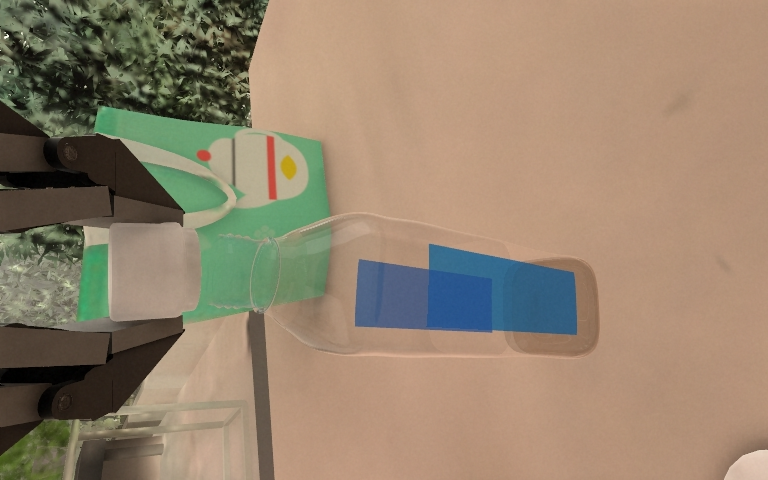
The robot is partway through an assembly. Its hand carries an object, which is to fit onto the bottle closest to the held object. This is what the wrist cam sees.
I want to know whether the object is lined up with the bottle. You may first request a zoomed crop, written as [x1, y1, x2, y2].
[80, 210, 280, 410]
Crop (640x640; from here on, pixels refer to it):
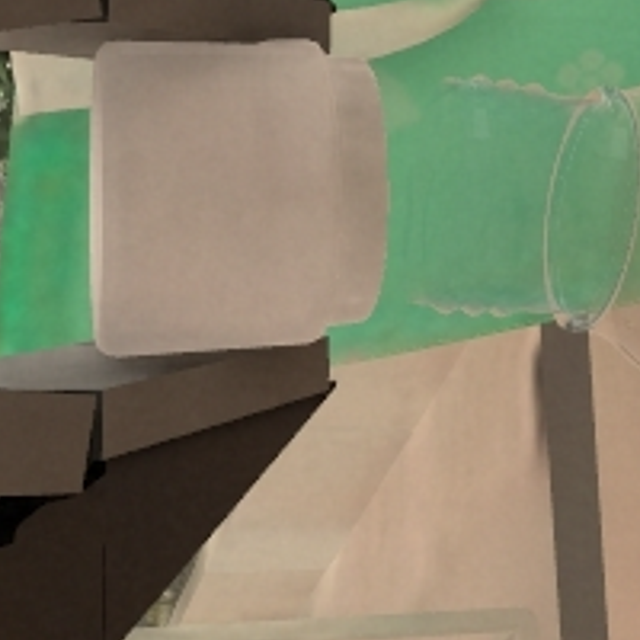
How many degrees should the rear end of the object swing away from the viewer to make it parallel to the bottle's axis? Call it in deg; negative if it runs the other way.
+0.5
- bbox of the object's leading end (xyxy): [336, 56, 389, 322]
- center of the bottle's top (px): (448, 191)
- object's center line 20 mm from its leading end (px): (148, 196)
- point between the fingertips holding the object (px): (214, 197)
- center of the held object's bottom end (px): (360, 188)
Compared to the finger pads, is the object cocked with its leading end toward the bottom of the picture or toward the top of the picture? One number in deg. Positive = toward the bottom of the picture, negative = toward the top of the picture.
-0.6
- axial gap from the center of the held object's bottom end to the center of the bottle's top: 8.6 mm
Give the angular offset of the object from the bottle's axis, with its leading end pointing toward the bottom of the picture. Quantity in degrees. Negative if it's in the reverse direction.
-8.8
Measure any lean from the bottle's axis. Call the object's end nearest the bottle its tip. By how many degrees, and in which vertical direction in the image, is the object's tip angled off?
8.8° up
